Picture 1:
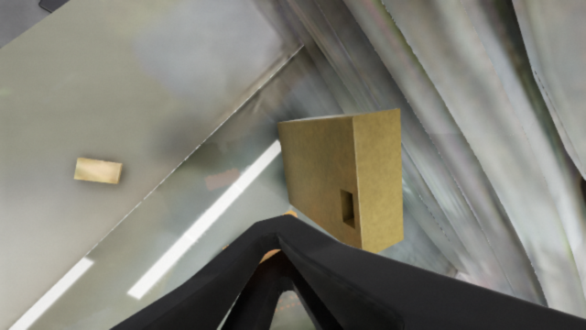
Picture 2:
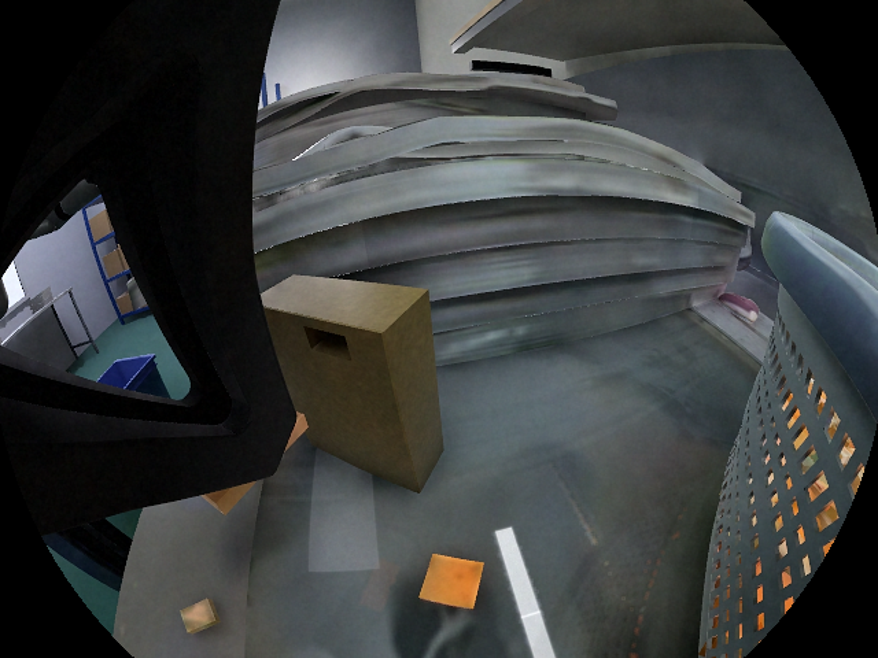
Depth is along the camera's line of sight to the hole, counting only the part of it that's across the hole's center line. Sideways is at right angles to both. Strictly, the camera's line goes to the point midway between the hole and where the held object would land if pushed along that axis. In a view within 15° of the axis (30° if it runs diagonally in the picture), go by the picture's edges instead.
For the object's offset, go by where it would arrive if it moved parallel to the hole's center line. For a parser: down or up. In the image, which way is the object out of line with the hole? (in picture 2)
down
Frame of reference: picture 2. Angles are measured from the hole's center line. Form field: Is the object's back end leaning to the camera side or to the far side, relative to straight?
The back end leans 10.6° to the camera side.
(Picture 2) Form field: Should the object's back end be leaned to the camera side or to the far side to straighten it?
The back end should be leaned 10.6° to the far side.
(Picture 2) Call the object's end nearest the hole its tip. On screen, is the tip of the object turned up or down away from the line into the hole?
down
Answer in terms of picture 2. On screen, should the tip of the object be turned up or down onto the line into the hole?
up
